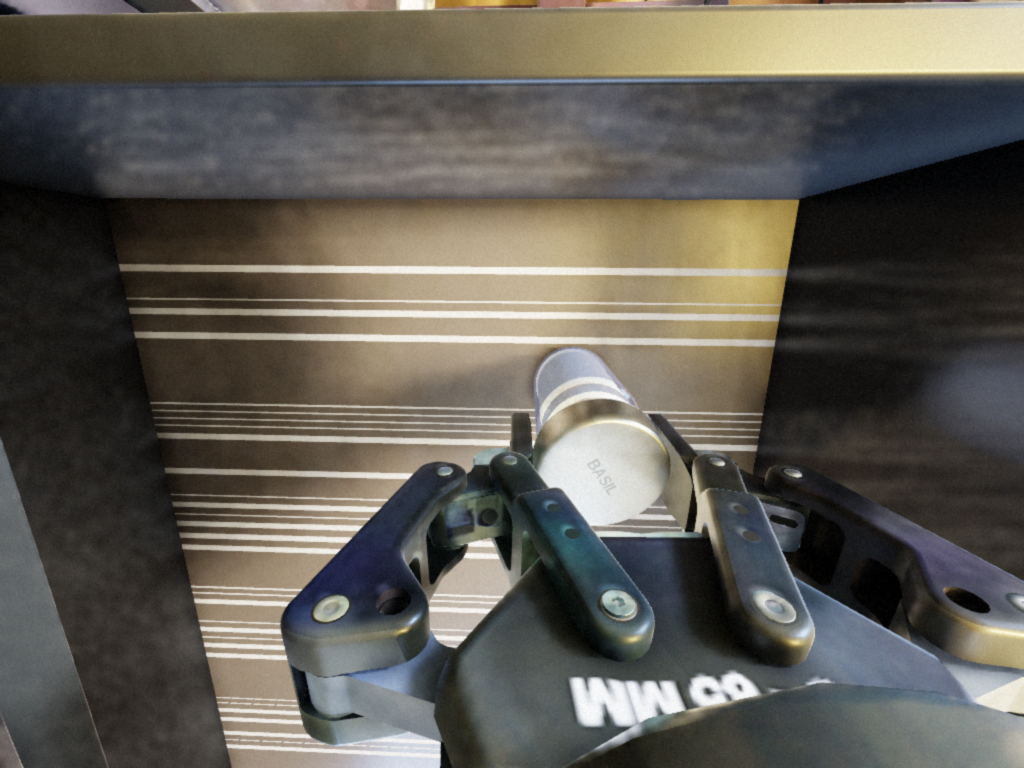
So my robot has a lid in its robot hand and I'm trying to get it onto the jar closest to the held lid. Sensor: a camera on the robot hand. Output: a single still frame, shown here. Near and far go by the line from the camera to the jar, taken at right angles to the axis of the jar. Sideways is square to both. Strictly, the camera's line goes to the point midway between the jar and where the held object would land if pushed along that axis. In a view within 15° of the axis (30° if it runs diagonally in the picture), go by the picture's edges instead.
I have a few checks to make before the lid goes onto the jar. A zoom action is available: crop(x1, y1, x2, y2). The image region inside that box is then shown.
crop(500, 350, 710, 560)
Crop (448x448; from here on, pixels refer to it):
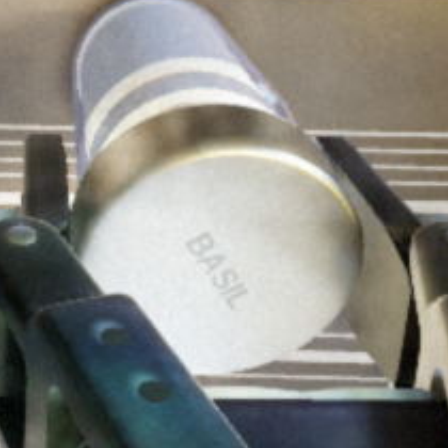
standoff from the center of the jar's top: 24 mm
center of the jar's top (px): (189, 169)
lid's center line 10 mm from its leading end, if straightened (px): (212, 244)
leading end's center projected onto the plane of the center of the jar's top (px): (183, 166)
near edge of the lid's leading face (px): (161, 110)
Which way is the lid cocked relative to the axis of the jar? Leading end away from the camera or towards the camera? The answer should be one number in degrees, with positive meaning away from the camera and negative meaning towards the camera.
-13
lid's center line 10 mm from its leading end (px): (215, 255)
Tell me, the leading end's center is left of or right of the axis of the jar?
left
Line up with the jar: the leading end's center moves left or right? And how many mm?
1 mm right
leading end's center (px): (202, 217)
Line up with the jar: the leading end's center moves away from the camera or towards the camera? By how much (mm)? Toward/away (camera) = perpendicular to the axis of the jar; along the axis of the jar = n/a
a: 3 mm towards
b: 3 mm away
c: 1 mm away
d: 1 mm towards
c
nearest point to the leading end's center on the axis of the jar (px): (210, 221)
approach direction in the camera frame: [0.04, -0.26, 0.97]
